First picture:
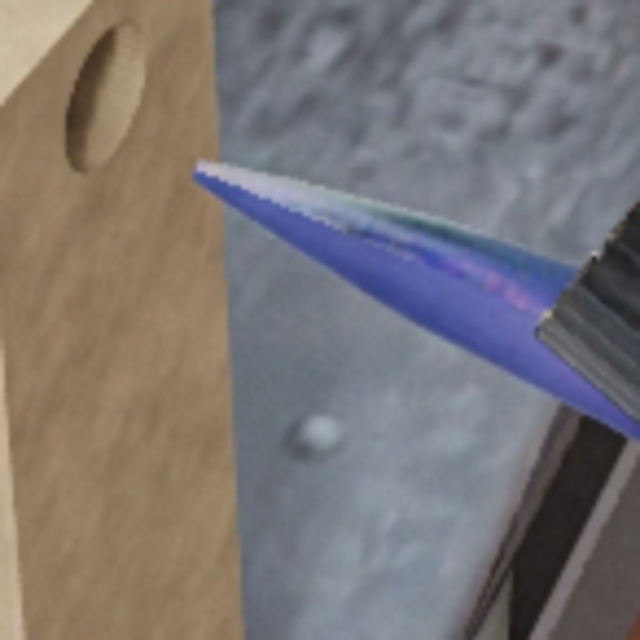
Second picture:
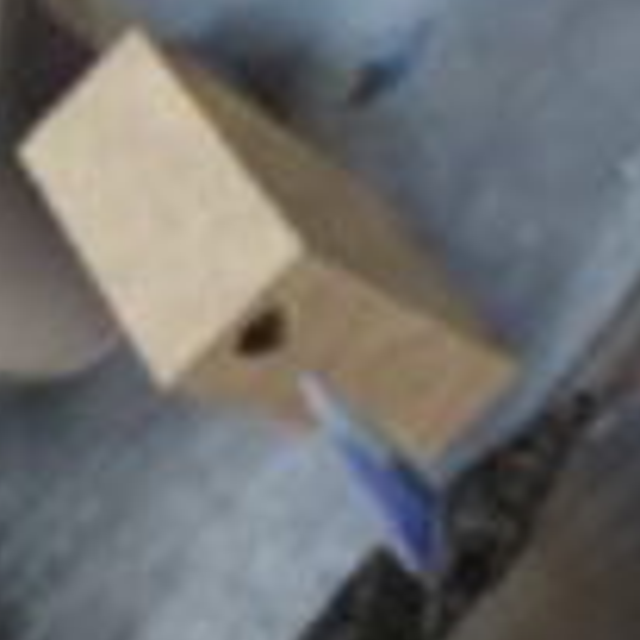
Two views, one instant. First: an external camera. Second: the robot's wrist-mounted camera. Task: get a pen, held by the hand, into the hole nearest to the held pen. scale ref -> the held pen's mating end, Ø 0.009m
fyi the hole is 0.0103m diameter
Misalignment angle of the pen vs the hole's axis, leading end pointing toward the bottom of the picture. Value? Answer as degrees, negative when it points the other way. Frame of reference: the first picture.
-4

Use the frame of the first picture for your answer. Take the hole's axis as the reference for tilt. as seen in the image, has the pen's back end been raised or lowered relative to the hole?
it's been lowered.

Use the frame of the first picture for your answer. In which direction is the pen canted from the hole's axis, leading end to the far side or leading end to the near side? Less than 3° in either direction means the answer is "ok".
Near side

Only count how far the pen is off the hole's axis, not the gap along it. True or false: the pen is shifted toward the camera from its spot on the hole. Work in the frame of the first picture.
False

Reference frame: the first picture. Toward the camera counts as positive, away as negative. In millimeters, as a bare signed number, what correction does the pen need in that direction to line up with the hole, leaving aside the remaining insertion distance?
2
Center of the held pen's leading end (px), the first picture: (196, 169)
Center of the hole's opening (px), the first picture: (105, 96)
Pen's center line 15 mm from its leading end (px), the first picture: (403, 259)
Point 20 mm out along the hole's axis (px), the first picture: (377, 192)
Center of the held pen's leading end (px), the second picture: (300, 372)
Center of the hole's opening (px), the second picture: (268, 330)
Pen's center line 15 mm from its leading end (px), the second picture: (364, 450)
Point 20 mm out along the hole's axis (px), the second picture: (340, 434)
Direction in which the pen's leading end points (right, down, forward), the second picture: [-0.64, -0.64, 0.42]
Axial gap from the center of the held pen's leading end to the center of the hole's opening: 7 mm
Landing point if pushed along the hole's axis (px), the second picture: (276, 338)
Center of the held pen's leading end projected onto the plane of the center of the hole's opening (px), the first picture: (103, 136)
